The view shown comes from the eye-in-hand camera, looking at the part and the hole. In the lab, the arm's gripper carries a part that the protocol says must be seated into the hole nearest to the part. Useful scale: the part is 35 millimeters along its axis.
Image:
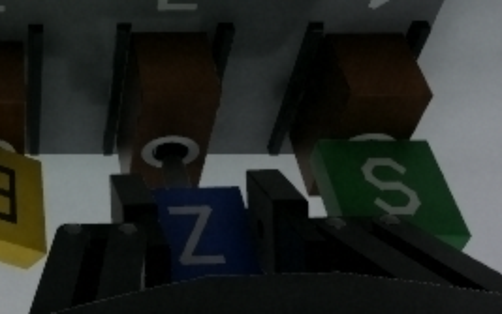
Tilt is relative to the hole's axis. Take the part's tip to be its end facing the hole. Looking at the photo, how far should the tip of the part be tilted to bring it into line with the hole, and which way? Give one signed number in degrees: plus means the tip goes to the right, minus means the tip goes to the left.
3°

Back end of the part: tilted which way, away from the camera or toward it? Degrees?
Toward the camera, 4°

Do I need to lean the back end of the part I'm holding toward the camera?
No.

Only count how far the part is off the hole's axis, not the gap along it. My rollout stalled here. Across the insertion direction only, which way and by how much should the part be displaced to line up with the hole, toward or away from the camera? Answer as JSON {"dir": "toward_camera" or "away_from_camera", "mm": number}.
{"dir": "toward_camera", "mm": 2}
